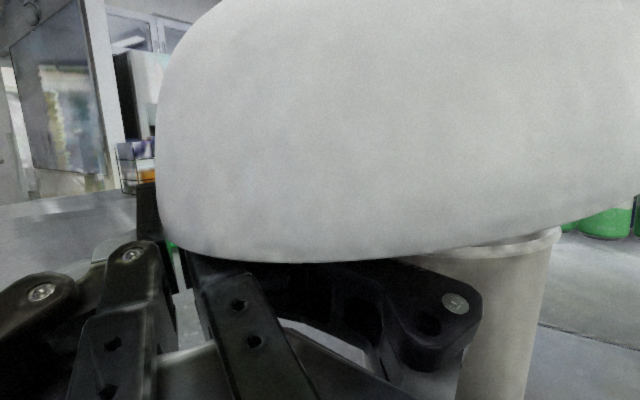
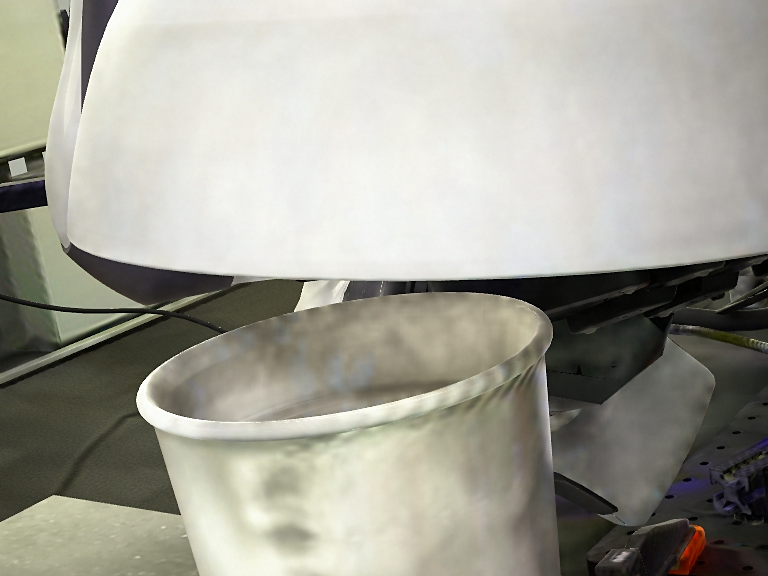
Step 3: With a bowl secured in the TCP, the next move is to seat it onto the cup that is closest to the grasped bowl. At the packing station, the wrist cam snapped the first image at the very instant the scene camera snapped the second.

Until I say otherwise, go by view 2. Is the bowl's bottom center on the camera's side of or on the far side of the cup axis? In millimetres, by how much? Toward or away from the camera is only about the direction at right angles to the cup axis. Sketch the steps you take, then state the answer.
View 2: bottom at [465, 212], cup at [342, 350]
View 1: bottom at [377, 170], cup at [441, 216]
Let g be the gap along the axis, d the offset away from view 2's camera, and s the offset to the right in view 2
s ≈ 31.5 mm
In view 2 it looks 24.8 mm out along the axis: 0.96 g + 0.27 d - 0.01 s = 24.8
In view 1 it looks 18.2 mm out along the axis: 0.97 g - 0.22 d - 0.09 s = 18.2
Solving: g = 23.7 mm, d = 8.8 mm
=> 8.8 mm to the far side
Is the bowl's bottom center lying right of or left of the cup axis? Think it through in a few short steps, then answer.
Bottom at [465, 212], cup at [342, 350]
Gap along the axis ≈ 23.7 mm
Pushed straight on, it lands at [481, 315]
Its miss has a component of 142.5 px right
Scale that way ≈ 4.53 px/mm
Offset = 142.5 / 4.53 = 31.5 mm
=> Right
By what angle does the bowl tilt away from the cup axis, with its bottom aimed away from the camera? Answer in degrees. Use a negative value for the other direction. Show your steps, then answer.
If it were straight, the bowl would be seen about 79° from end-on
It's seen about 83° from end-on
Its top leans 83 - 79 = 4° away from the camera, so its bottom points towards the camera
=> -4
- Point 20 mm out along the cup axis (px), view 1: [442, 173]
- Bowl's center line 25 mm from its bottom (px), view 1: [369, 110]
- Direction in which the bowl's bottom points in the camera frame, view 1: [0.18, 0.95, 0.25]
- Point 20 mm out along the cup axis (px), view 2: [326, 262]
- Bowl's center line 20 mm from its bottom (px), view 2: [462, 121]
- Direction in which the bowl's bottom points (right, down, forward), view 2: [0.04, 0.98, 0.18]
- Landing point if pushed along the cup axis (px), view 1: [378, 224]
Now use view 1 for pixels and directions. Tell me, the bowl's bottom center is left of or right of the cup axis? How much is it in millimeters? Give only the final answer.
27.5 mm left
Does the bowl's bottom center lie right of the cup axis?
No
